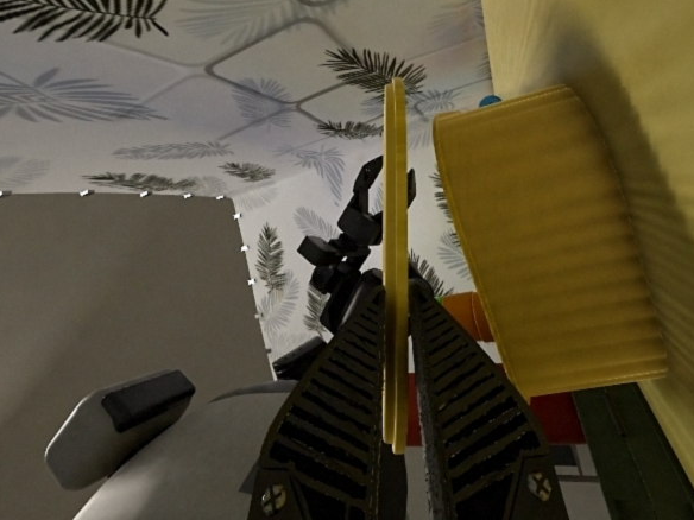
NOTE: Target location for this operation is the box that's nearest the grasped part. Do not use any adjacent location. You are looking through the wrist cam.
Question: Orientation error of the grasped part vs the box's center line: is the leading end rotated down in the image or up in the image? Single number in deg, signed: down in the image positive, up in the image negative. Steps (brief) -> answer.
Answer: Leading end at (393, 238)
10 mm back along its center line: (380, 238)
If it were straight, that would be at (382, 240)
The difference has a component of 3.2 px up in the image
At about 1.33 px/mm, that's 3.2 / 1.33 = 2.4 mm
Its back end leans asin(2.4 / 10) = 14° that way, so its leading end points down in the image
Final answer: 14
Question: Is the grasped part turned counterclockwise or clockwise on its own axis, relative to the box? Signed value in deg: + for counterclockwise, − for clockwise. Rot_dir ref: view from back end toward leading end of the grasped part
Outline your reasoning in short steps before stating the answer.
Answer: Across its leading end, its midline runs from (393, 359) to (393, 129)
Matched to the box, that would run from (392, 338) to (395, 123)
So it's rolled about 19° counterclockwise
Final answer: 19
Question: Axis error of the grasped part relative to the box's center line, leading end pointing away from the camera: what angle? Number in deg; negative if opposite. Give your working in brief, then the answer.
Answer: Leading end at (393, 238)
10 mm back along its center line: (380, 238)
If it were straight, that would be at (382, 240)
The difference has a component of 2.3 px toward the camera
At about 0.55 px/mm, that's 2.3 / 0.55 = 4.2 mm
Its back end leans asin(4.2 / 10) = 25° that way, so its leading end points away from the camera
Final answer: 25
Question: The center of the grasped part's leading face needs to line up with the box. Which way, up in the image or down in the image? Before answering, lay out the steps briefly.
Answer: Leading end at (393, 238), box at (481, 210)
Gap along the axis ≈ 65.4 mm
Pushed straight on, it lands at (478, 216)
Its miss has a component of 5.1 px down in the image
Scale that way ≈ 1.37 px/mm
Offset = 5.1 / 1.37 = 3.7 mm
Final answer: Up
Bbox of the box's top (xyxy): [431, 110, 525, 405]
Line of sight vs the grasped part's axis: 88°
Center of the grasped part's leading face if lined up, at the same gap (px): (407, 229)
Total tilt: 28°
